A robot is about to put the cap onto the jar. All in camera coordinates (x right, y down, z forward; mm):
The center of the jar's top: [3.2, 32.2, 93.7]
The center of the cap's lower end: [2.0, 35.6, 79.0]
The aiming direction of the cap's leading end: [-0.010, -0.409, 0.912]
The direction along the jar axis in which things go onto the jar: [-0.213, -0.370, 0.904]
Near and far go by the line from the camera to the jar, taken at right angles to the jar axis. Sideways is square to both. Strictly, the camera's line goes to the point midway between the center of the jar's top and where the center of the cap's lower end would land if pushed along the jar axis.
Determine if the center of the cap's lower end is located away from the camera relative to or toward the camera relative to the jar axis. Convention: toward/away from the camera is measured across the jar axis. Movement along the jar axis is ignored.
toward
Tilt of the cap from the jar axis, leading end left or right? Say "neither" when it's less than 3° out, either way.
right
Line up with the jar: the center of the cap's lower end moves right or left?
right
